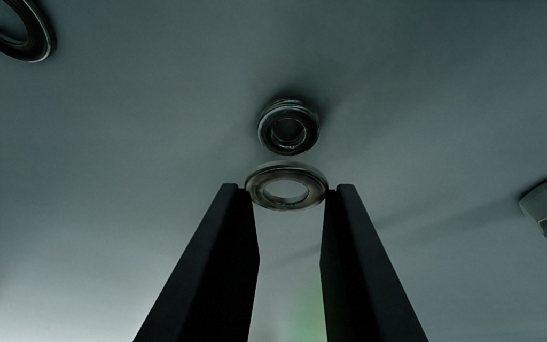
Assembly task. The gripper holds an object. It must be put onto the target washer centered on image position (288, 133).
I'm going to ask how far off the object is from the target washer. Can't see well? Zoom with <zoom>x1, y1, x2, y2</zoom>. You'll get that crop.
<zoom>200, 50, 390, 240</zoom>
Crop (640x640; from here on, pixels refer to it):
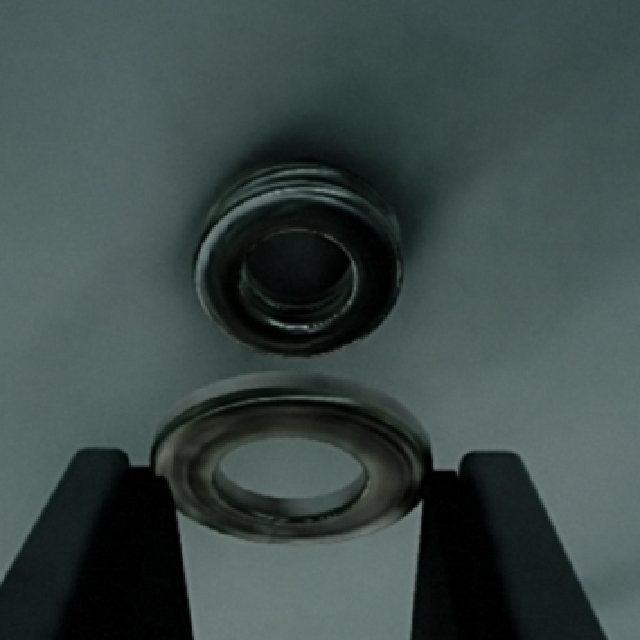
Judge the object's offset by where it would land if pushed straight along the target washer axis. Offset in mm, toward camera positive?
0.7 mm
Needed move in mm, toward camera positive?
-0.7 mm
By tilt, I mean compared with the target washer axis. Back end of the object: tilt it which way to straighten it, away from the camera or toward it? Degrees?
Toward the camera, 7°
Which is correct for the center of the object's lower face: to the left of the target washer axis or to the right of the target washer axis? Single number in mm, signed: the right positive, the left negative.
-0.5
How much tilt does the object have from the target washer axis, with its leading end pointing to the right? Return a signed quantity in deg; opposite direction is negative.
1
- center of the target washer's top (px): (297, 281)
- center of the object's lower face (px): (290, 459)
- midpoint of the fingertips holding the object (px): (294, 601)
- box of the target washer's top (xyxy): [193, 185, 404, 360]
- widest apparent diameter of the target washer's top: 211 px
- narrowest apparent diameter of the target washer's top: 176 px
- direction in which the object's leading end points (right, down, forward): [0.06, -0.79, 0.61]
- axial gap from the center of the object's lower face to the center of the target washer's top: 22.3 mm
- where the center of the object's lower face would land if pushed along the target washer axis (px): (291, 276)
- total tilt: 7 degrees
